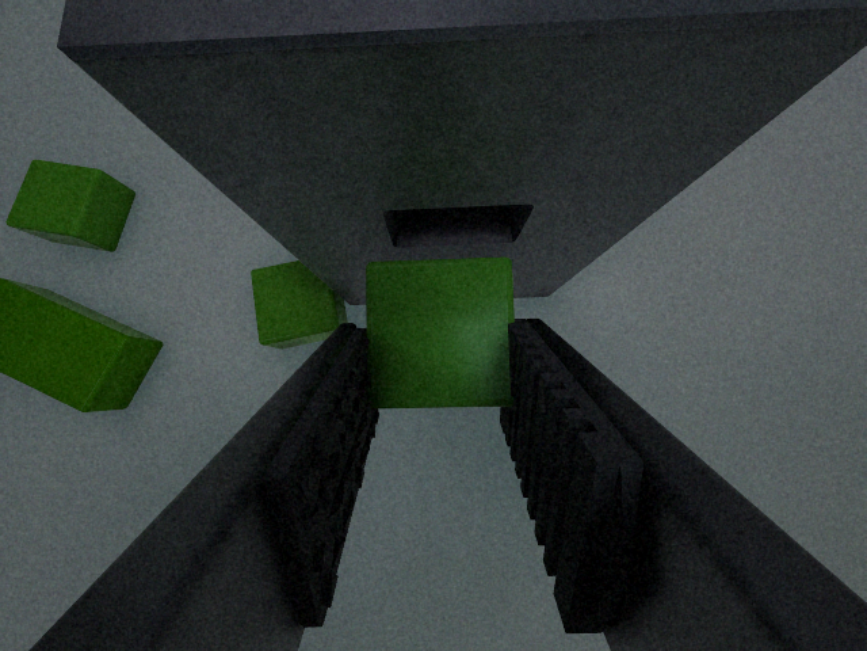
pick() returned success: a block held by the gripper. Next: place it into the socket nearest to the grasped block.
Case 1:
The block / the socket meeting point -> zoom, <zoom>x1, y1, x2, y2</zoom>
<zoom>260, 80, 650, 470</zoom>
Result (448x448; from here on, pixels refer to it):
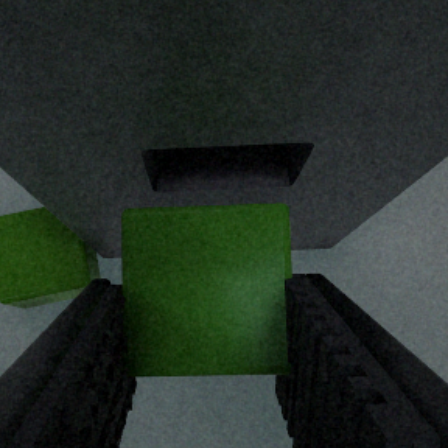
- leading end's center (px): [205, 215]
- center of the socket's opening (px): [225, 170]
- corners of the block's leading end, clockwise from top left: [119, 206], [290, 200], [274, 222], [139, 226]
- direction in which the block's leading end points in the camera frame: [-0.02, -1.00, 0.07]

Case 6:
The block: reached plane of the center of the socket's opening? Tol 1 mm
no
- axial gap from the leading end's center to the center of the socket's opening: 8.1 mm
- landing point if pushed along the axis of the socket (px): [203, 175]
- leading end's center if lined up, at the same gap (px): [227, 211]

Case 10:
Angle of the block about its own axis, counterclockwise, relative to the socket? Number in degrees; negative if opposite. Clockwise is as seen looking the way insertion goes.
2

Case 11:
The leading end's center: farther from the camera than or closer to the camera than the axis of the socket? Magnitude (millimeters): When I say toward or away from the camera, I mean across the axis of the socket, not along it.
farther, 1.5 mm

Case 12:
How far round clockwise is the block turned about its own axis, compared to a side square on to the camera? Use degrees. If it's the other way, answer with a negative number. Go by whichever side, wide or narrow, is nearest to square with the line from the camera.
-1

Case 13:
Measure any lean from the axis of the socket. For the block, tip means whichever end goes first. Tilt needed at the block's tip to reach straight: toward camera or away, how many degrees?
Away, 6°

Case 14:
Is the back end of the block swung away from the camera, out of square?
Yes

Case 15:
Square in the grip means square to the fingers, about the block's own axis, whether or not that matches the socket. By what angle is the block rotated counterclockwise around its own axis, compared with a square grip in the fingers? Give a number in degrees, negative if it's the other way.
2

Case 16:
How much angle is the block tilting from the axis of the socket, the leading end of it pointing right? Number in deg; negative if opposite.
1

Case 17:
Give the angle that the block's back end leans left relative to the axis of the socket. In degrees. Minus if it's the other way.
1
